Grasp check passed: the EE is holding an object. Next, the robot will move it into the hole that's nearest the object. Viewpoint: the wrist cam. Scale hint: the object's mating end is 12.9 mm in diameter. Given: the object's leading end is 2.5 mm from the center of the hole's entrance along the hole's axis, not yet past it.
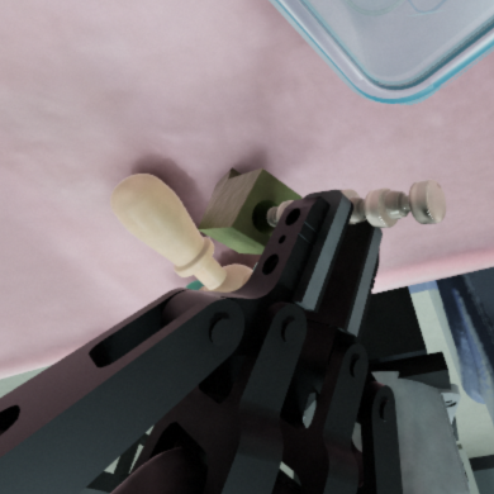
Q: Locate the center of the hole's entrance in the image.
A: x=267, y=216
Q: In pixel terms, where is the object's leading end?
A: x=273, y=216
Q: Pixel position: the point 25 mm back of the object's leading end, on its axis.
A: x=308, y=213
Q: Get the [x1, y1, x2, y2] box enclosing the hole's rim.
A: [252, 199, 281, 234]
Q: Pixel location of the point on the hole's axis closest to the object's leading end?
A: x=270, y=216
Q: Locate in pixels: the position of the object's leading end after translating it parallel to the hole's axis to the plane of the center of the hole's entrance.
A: x=270, y=217
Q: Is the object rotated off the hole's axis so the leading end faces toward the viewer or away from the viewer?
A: Toward
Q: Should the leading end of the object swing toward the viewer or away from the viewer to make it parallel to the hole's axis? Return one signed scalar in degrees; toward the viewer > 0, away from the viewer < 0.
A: -3
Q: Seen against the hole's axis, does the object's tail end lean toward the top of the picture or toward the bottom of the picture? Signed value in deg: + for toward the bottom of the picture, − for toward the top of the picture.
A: 1
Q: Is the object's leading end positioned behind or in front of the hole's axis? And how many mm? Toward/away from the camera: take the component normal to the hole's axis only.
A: 1.8 mm behind
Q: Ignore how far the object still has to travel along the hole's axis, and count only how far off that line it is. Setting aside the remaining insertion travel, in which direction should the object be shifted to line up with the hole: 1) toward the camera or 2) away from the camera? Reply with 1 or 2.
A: 1
